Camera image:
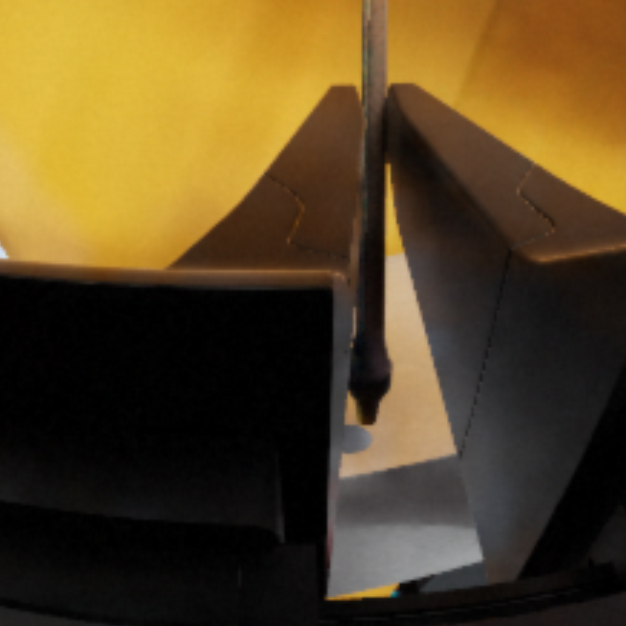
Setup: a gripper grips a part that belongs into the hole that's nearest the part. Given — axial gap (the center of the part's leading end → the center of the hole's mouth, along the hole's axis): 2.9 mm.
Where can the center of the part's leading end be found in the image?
(366, 419)

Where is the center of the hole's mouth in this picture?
(348, 438)

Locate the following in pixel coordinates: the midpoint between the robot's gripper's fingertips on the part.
(365, 115)

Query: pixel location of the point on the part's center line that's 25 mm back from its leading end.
(370, 329)

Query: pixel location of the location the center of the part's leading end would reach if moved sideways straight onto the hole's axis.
(348, 428)

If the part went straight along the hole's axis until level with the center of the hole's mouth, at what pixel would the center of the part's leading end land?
(366, 429)

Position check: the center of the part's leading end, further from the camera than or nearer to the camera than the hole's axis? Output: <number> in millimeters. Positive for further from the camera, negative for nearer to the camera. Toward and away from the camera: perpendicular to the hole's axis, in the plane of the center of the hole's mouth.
3

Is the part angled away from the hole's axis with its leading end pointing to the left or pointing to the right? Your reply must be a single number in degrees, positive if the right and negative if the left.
1

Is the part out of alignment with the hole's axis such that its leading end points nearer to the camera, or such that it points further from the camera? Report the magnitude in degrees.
8 degrees further

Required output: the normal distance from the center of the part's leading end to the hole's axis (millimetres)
5
